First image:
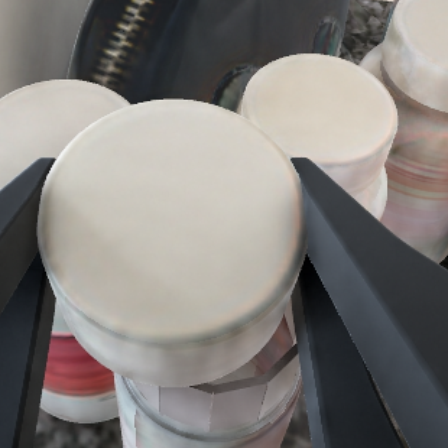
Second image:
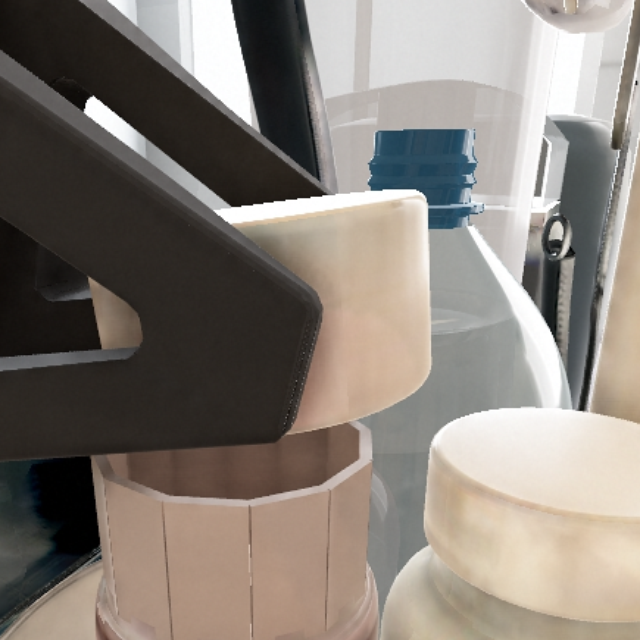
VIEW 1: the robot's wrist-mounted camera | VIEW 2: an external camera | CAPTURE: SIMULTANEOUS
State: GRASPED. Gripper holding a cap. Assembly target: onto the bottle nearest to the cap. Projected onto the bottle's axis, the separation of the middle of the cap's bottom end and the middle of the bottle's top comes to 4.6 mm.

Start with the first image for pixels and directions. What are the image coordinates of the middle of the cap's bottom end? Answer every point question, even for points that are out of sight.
(173, 266)

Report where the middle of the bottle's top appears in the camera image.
(215, 292)

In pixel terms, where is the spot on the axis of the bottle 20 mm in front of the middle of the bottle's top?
(222, 230)

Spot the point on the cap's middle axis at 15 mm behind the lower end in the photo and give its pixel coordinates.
(173, 227)

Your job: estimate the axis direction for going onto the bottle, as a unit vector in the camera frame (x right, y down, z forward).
[-0.01, 0.68, 0.74]

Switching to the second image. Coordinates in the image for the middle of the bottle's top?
(232, 438)

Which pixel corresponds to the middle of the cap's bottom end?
(270, 386)

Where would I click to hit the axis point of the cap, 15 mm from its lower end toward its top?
(256, 267)

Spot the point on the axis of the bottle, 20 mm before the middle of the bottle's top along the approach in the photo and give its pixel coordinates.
(228, 273)

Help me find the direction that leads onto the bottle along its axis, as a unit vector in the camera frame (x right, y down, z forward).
[0.01, 0.93, 0.38]

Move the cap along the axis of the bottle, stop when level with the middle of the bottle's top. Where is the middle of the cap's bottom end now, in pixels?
(270, 419)

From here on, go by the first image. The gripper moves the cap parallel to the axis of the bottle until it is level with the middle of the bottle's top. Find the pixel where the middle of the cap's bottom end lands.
(173, 279)

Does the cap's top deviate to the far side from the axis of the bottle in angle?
No

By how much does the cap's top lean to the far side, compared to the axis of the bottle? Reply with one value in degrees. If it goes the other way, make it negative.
-6

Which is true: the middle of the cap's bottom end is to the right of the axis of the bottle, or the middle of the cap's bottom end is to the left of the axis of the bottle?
Left

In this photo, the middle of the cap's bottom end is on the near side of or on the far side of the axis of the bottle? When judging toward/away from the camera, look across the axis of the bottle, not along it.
Far side

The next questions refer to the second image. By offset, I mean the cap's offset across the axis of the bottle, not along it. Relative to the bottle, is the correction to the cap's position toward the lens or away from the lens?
Toward the lens
